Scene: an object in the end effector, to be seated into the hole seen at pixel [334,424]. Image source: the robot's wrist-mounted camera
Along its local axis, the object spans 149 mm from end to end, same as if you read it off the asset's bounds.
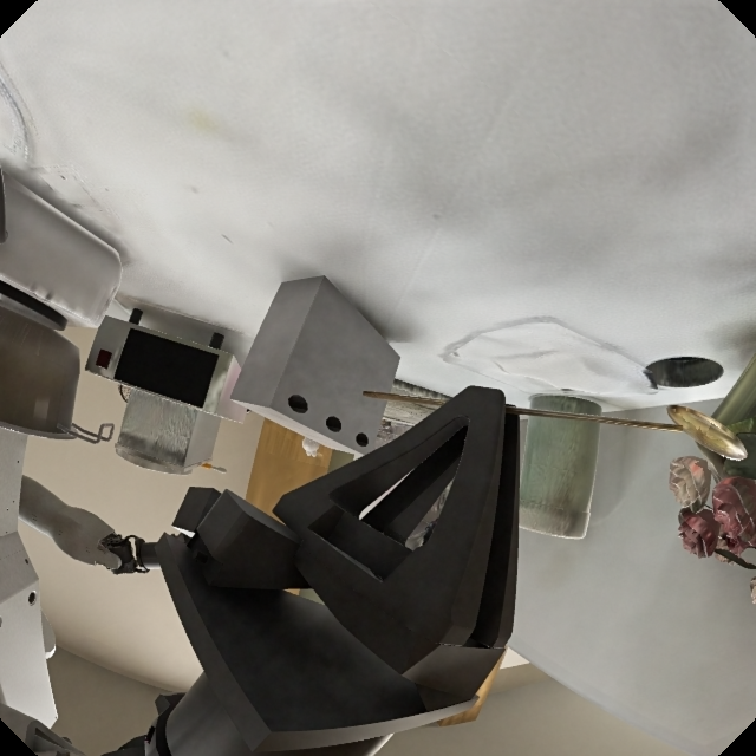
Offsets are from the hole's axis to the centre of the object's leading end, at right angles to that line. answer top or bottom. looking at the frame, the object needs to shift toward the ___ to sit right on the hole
bottom
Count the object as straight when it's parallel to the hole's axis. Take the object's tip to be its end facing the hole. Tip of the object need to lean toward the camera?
Yes
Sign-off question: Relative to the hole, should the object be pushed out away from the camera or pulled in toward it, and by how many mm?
Out away from the camera, 2.9 mm
